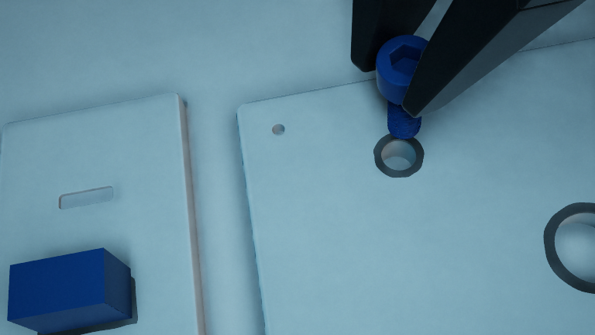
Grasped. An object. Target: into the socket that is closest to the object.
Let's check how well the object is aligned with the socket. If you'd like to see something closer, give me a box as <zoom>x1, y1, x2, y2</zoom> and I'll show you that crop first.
<zoom>320, 30, 490, 200</zoom>
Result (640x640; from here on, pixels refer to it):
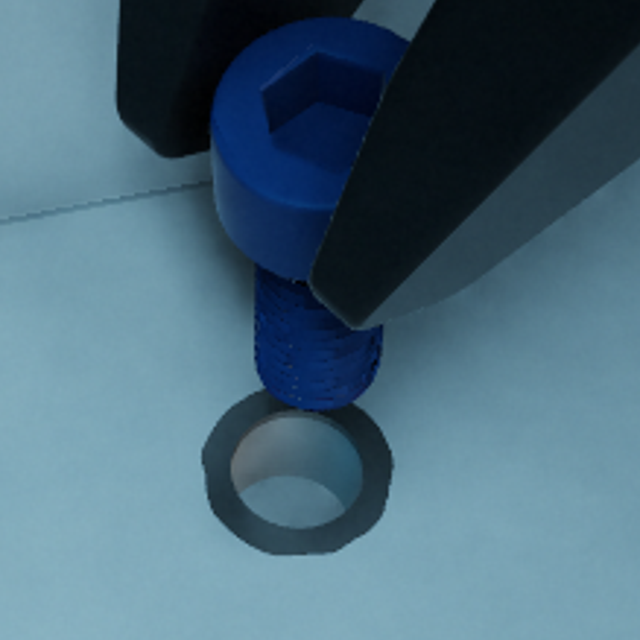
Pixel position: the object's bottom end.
(317, 360)
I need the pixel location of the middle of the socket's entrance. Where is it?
(297, 468)
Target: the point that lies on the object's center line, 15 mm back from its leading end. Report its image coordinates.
(318, 241)
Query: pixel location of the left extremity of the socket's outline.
(231, 458)
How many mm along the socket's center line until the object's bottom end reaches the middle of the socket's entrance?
4 mm
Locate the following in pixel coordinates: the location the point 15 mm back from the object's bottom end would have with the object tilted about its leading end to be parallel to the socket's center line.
(336, 236)
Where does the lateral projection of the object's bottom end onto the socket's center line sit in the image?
(302, 438)
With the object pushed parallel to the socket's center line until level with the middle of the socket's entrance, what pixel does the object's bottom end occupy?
(312, 391)
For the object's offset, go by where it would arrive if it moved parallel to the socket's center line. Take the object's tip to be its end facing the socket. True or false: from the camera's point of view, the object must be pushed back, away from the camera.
False
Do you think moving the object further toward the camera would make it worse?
No
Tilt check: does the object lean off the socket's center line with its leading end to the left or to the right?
right
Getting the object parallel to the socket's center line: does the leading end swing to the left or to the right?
left
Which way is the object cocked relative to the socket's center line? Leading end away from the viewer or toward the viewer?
away
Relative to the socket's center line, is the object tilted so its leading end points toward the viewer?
no
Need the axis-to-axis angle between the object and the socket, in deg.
4
